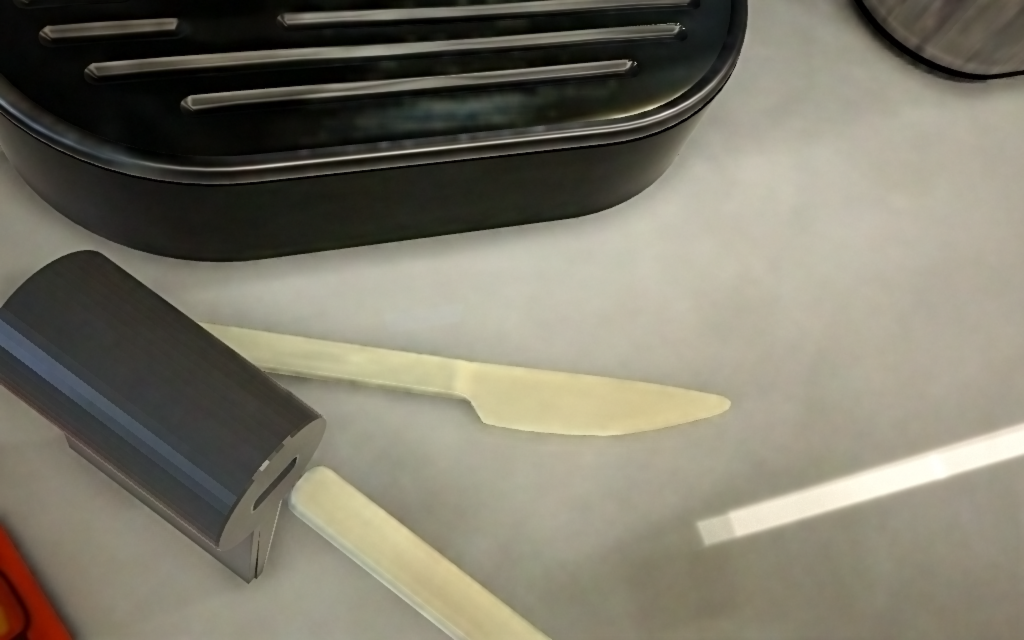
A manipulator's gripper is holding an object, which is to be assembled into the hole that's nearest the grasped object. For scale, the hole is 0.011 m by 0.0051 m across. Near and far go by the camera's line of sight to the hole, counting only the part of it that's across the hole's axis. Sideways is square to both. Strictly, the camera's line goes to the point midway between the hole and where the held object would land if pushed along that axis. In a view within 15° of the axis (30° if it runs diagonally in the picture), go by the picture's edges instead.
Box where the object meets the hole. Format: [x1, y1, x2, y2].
[180, 390, 420, 630]
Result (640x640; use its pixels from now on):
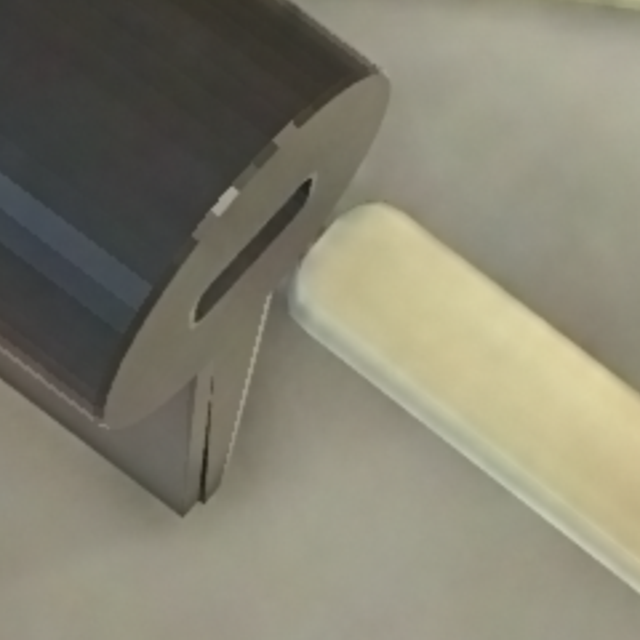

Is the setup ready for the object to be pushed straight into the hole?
No. Tilt the object's rear end 5.6° toward the camera, pivoting on its leading end. Shift the object 3 mm down in the image and 2 mm away from the camera. Then push it straight in.

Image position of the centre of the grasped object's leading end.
x=318, y=241

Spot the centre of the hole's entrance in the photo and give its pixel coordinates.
x=254, y=249

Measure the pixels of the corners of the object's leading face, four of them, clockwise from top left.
x=368, y=180, x=358, y=200, x=268, y=303, x=277, y=285

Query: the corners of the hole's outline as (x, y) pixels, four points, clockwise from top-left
x=313, y=171, x=307, y=204, x=193, y=329, x=197, y=298

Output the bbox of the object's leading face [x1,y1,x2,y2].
[268, 180, 368, 303]

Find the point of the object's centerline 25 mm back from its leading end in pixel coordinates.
x=633, y=487

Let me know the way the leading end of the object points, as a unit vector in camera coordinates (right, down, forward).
[-0.79, -0.61, 0.02]

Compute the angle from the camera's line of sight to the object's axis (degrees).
84.9°

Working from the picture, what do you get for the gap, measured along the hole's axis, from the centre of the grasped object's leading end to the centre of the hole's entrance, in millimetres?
3 mm

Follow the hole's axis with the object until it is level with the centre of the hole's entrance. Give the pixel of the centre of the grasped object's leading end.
x=277, y=211
